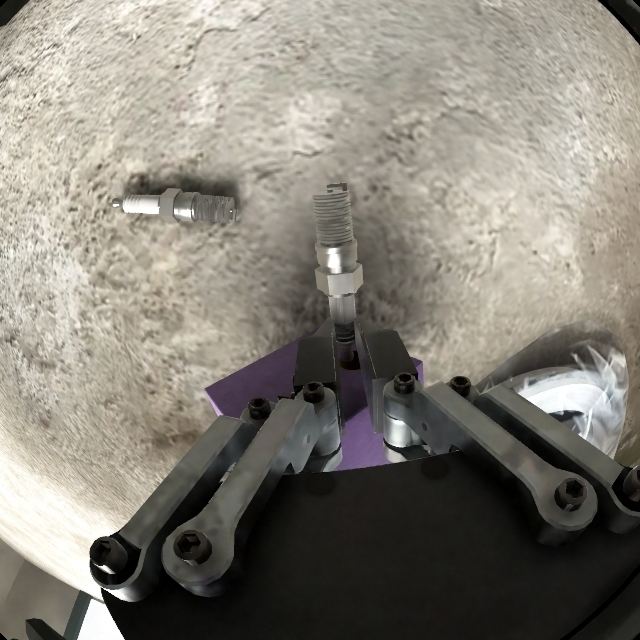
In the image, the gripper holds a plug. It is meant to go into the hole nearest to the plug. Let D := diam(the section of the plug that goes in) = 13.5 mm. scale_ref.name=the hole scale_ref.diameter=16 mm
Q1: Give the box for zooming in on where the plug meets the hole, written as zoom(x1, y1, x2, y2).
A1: zoom(270, 240, 410, 380)
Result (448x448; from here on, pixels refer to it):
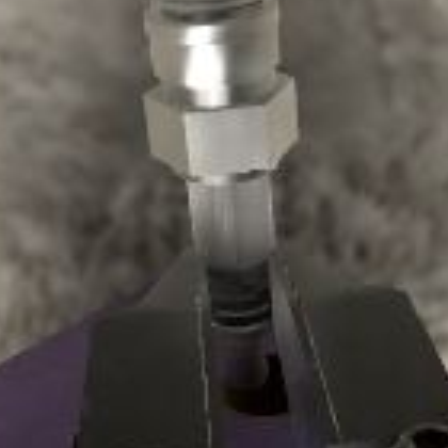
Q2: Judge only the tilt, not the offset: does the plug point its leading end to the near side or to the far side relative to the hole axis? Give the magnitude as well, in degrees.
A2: 5 deg to the far side
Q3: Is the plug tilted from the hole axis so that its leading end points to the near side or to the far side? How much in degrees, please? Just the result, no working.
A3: 5 deg to the far side
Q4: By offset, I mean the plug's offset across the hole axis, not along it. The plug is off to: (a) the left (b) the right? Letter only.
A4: a
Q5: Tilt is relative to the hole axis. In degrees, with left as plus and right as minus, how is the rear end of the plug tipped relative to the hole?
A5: -5°
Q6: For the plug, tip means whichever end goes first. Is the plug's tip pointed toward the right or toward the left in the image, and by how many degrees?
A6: Toward the left, 5°
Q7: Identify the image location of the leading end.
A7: (246, 378)
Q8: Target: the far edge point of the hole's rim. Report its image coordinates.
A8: (270, 354)
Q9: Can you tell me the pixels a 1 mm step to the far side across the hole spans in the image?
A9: 3.8
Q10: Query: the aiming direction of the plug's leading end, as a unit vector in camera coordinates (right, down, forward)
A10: [0.12, 0.86, 0.49]
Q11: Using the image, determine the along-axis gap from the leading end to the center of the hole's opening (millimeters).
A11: 1.4
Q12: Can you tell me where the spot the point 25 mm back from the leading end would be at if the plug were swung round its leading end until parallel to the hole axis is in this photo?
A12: (214, 219)
